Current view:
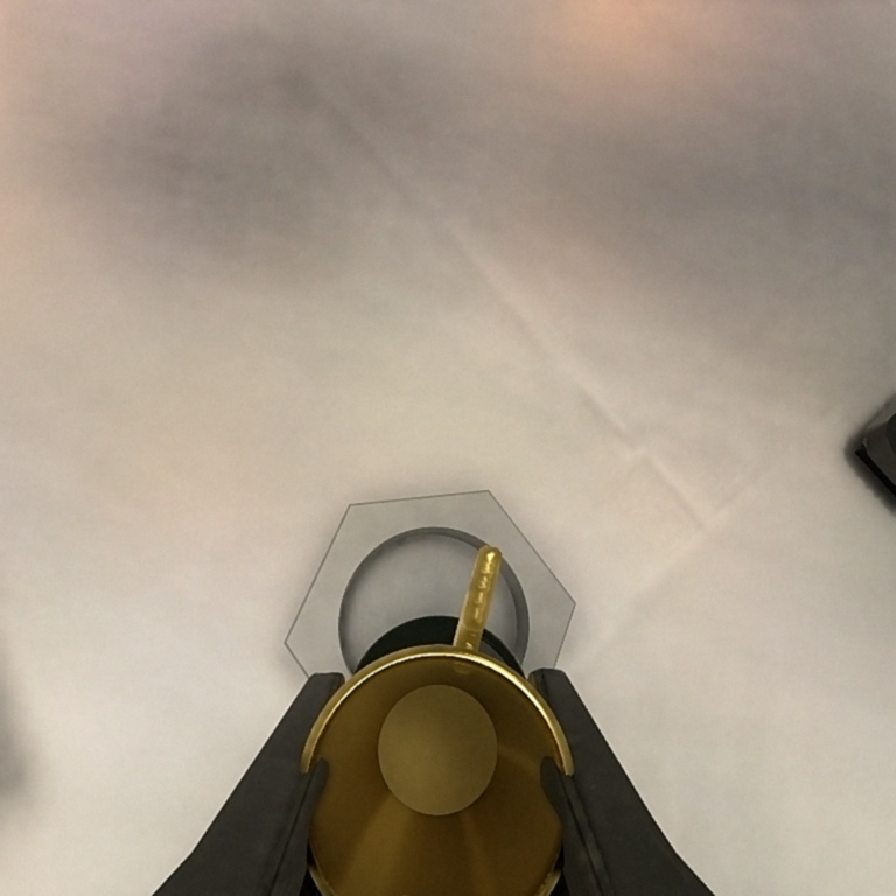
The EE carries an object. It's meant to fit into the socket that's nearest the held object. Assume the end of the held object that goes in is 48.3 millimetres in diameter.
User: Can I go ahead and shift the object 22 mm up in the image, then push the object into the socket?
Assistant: Not yet. Tilt the object's tail end 7 degrees right, pivoting on its leading end. Then make that move, and push it straight in.

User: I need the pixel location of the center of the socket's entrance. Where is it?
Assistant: (435, 622)

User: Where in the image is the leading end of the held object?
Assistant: (438, 713)

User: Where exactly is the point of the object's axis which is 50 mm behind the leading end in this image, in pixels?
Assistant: (438, 739)

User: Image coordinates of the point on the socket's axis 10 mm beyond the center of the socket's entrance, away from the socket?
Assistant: (440, 621)

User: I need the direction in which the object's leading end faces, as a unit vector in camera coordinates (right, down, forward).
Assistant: [-0.01, 0.30, 0.95]

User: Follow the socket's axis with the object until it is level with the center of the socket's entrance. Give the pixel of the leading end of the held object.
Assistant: (435, 709)
